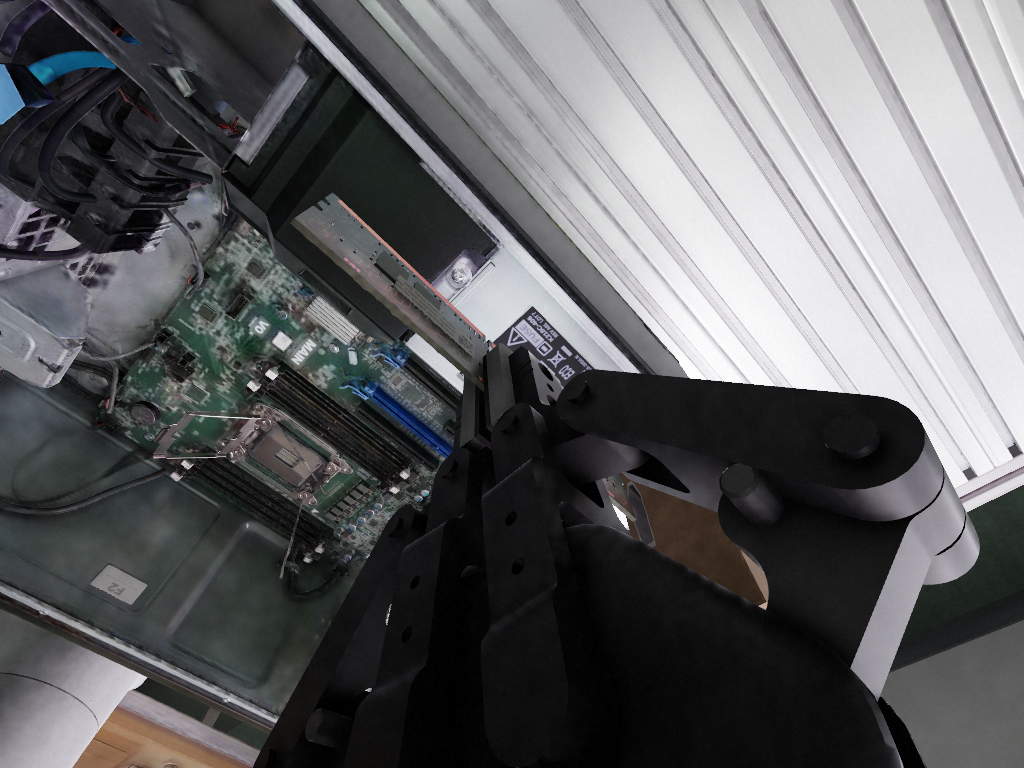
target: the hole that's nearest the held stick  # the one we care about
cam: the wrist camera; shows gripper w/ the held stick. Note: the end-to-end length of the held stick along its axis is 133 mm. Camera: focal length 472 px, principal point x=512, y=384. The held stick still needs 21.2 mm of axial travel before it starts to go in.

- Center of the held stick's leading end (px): x=623, y=488
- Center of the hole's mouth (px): x=638, y=512
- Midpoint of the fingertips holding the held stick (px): x=506, y=387
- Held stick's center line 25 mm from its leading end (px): x=581, y=449
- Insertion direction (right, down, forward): [0.70, 0.64, 0.32]
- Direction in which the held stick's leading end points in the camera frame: [0.67, 0.61, 0.42]
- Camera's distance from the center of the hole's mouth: 20.2 cm
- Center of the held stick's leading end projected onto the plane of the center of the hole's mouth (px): x=658, y=520
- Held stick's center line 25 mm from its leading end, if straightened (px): x=578, y=446
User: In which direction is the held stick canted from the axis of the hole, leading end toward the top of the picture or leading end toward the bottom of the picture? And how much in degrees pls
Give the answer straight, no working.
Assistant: 0°
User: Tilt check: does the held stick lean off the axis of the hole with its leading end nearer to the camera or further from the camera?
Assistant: Further
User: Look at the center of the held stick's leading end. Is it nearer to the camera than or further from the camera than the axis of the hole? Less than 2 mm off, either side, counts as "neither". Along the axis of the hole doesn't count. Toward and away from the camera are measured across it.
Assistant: Nearer
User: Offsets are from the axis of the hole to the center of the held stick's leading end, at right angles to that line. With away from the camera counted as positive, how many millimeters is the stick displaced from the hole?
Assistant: -10.9 mm
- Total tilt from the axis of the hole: 6°
